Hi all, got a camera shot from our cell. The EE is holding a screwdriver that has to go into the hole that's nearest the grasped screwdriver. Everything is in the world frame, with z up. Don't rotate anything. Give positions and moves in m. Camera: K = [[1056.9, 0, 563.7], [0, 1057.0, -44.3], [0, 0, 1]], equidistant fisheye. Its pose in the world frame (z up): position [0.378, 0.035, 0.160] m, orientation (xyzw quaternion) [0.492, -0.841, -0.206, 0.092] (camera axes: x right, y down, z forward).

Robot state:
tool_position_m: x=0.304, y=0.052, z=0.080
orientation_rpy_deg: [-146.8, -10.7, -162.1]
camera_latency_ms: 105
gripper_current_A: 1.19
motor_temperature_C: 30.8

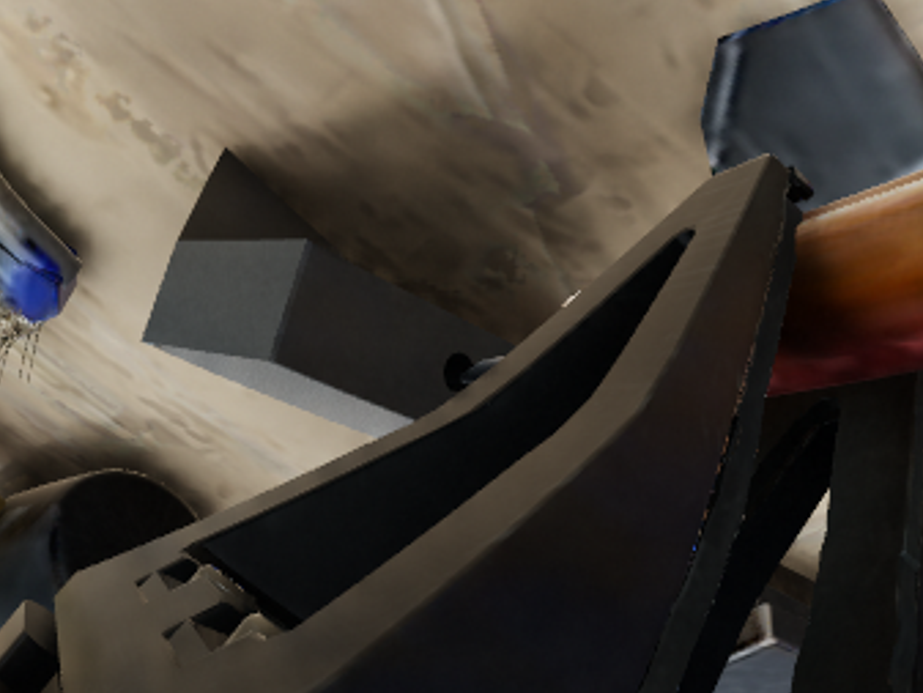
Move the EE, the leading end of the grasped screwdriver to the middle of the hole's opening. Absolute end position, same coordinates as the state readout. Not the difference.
x=0.301, y=0.055, z=0.076
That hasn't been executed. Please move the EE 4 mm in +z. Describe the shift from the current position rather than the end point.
x=0.000, y=0.000, z=0.004
